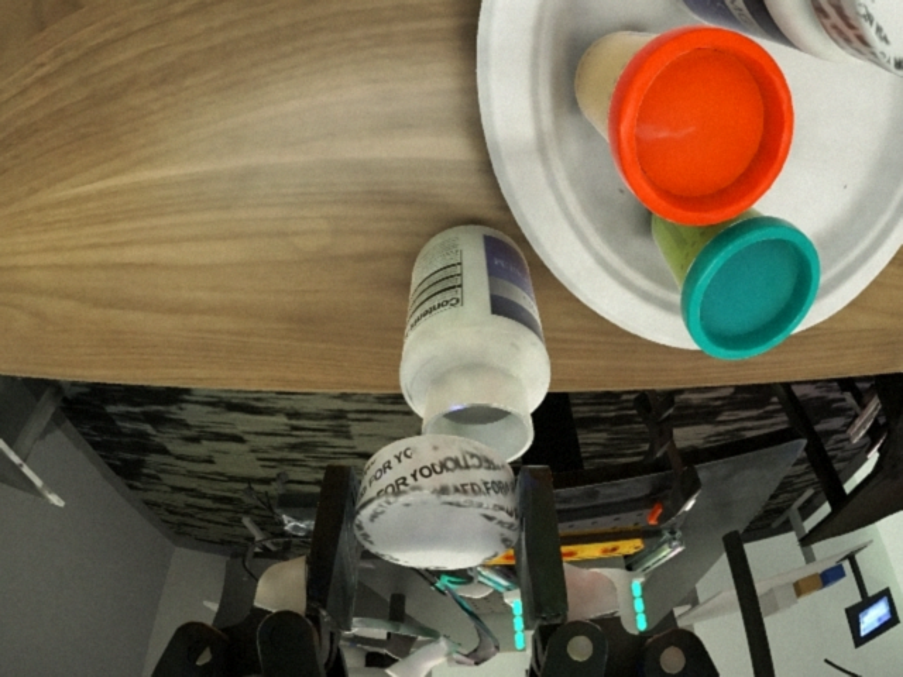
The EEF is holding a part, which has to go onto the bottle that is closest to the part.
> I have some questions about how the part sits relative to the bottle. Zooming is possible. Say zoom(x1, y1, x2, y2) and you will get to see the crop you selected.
zoom(260, 270, 620, 630)
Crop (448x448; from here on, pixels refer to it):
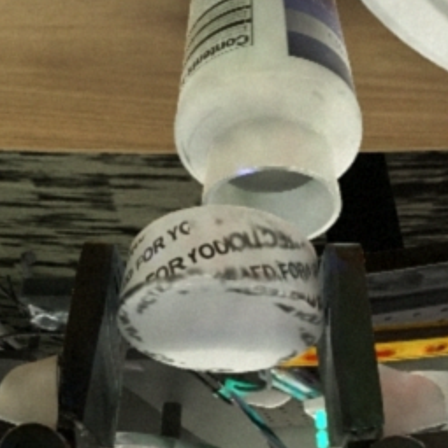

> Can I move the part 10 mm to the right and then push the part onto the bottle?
Not yet. Tilt the part's rear end 5 degrees further from the camera, pivoting on its leading end. Then make that move, and push it straight on.

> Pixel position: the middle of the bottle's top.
(271, 210)

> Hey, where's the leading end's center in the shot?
(222, 260)

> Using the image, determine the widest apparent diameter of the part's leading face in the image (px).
184

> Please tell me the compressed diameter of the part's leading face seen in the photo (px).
106

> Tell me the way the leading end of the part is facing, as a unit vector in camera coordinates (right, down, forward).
[0.02, -0.59, 0.80]

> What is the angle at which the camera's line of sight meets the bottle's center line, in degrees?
55

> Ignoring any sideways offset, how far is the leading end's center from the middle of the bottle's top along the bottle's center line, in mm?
12 mm

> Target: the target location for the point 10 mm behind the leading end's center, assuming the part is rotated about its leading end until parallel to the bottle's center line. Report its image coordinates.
(221, 303)

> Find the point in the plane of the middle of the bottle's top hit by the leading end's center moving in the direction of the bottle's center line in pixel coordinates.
(224, 212)
